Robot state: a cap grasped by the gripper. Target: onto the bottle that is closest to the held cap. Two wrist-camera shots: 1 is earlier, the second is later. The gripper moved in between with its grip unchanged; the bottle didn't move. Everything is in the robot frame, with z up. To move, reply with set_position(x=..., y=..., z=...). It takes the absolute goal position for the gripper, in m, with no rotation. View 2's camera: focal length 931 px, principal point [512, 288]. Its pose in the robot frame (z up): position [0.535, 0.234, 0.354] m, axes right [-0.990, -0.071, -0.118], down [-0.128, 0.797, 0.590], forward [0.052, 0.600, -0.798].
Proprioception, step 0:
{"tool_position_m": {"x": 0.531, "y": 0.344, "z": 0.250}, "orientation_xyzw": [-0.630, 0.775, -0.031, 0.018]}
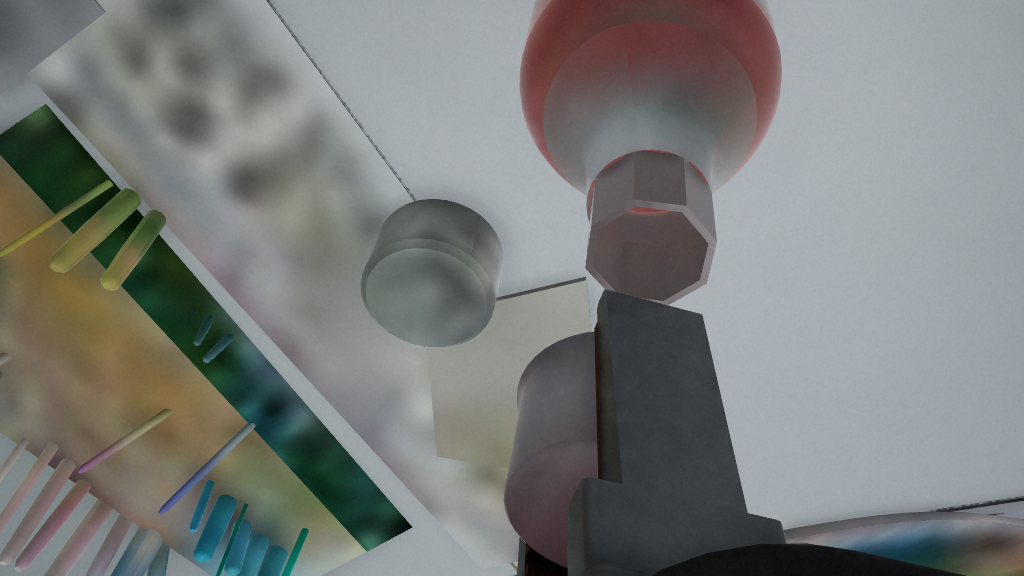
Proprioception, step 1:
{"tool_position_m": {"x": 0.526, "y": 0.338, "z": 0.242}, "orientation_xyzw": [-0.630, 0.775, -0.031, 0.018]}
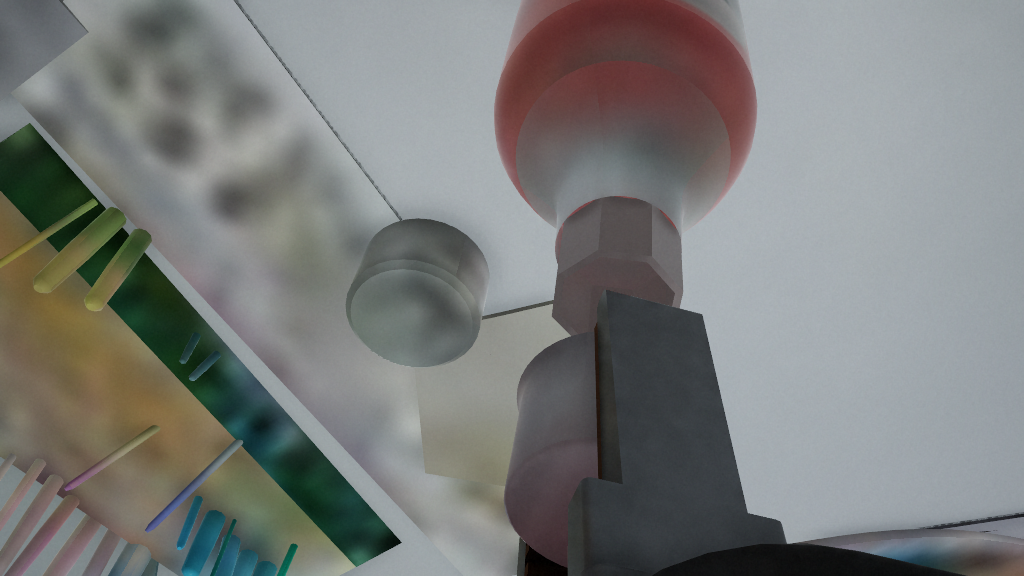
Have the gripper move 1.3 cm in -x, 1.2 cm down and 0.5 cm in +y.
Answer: set_position(x=0.513, y=0.343, z=0.230)
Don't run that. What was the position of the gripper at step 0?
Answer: {"x": 0.531, "y": 0.344, "z": 0.250}
